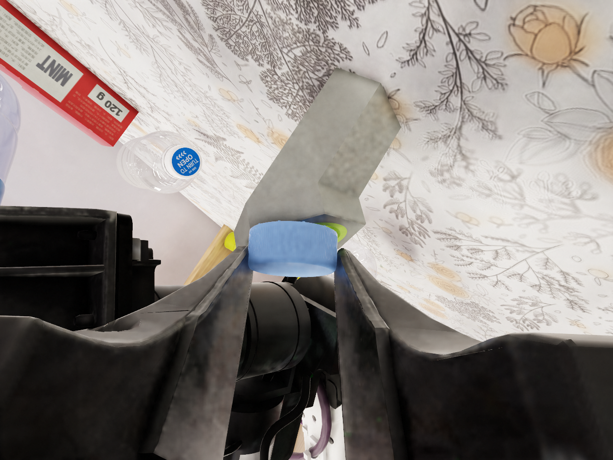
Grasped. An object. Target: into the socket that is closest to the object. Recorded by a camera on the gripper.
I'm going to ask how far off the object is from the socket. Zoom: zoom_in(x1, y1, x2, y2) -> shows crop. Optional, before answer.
zoom_in(170, 90, 400, 320)
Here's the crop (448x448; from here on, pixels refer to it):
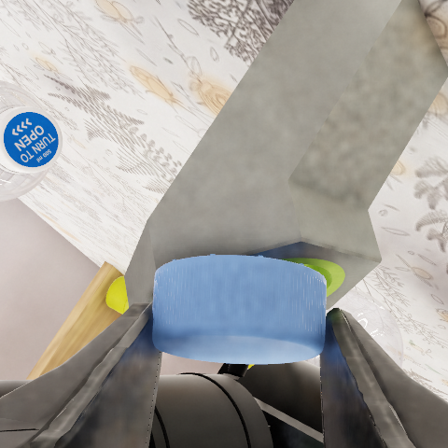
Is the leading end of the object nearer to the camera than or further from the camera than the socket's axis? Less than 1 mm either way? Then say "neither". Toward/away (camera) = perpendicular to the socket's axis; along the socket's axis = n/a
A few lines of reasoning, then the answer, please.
Leading end at (241, 278), socket at (255, 296)
Gap along the axis ≈ 4.2 mm
Pushed straight in, it lands at (236, 259)
Its miss has a component of 40.0 px nearer to the camera
Scale that way ≈ 1.64 px/mm
Offset = 40.0 / 1.64 = 24.4 mm
So: Nearer
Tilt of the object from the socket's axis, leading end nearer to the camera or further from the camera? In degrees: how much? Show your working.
If it were straight, the object would be seen about 70° from end-on
It's seen about 75° from end-on
Its rear end leans 75 - 70 = 5° further from the camera, so its leading end points nearer to the camera
So: Nearer, 5°
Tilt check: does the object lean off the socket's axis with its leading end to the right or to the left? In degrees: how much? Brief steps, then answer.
Leading end at (241, 278)
10 mm back along its center line: (238, 330)
If it were straight, that would be at (251, 328)
The difference has a component of 13.3 px to the left
At about 5.37 px/mm, that's 13.3 / 5.37 = 2.5 mm
Its rear end leans asin(2.5 / 10) = 14° that way, so its leading end points to the right
So: Right, 14°
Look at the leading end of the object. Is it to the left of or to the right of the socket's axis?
Left
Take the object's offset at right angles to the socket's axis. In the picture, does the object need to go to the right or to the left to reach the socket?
It needs to go to the right.
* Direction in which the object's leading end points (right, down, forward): [0.04, -0.96, 0.28]
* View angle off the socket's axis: 72°
